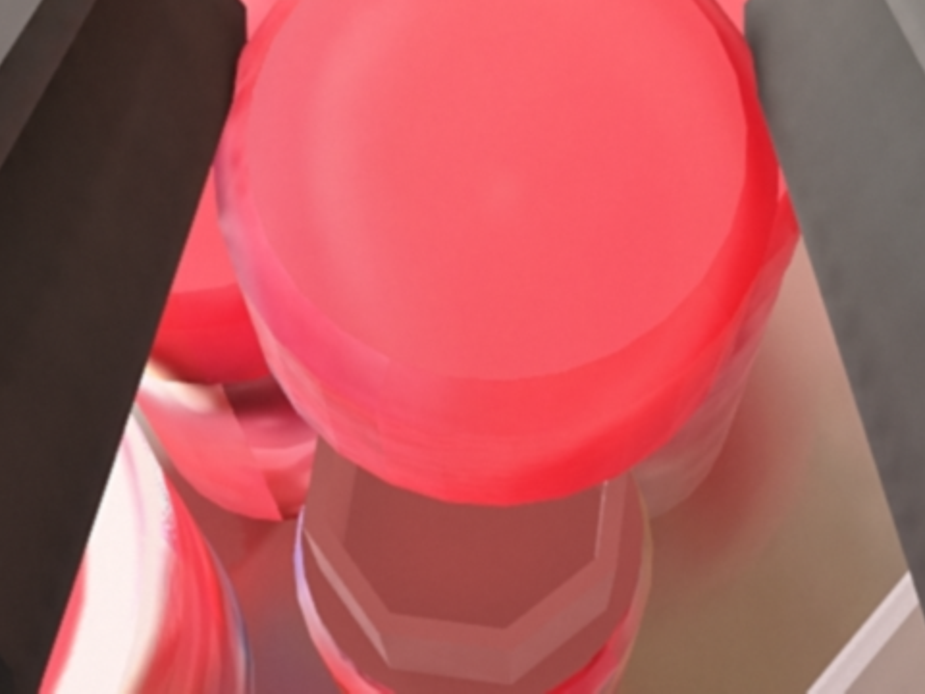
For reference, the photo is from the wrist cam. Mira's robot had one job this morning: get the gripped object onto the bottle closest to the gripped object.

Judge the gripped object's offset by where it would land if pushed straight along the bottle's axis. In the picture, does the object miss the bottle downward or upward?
It misses upward in the picture.
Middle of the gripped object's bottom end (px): (497, 253)
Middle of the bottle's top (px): (468, 481)
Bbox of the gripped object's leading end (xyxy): [248, 26, 746, 504]
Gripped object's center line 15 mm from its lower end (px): (497, 164)
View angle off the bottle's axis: 12°
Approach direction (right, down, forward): [-0.02, 0.43, 0.90]
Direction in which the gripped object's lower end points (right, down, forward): [-0.02, 0.43, 0.90]
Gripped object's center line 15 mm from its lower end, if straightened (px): (496, 165)
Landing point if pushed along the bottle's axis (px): (500, 400)
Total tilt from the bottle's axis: 0°
